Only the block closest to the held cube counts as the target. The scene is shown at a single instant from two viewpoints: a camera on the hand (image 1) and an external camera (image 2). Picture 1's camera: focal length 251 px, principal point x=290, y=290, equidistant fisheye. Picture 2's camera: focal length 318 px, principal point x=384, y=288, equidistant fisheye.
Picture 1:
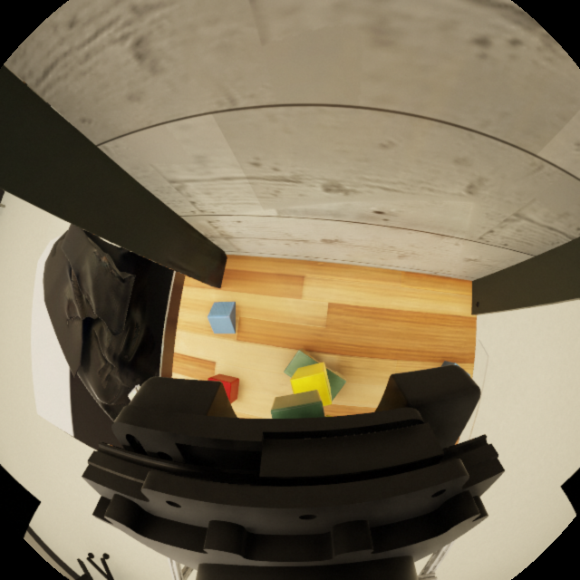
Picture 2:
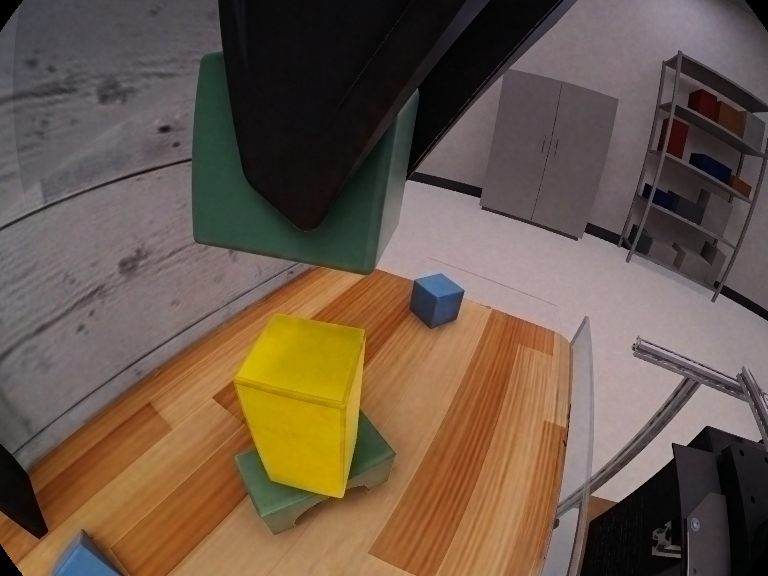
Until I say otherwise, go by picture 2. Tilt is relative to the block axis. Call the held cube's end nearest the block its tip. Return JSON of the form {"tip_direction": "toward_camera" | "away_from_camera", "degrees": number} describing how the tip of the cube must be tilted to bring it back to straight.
{"tip_direction": "away_from_camera", "degrees": 6}
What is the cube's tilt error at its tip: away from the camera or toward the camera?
The tip is off by 6° toward the camera.
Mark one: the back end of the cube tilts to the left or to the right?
right
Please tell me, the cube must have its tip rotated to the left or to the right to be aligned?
To the right.
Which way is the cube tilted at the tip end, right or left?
Left
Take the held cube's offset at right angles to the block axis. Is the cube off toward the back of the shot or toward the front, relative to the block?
Toward the front
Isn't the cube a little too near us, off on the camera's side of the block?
Yes
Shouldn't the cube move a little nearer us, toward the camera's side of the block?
No
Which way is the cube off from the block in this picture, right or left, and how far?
Right, 1.9 mm
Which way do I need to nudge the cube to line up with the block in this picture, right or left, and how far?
Left, 1.9 mm
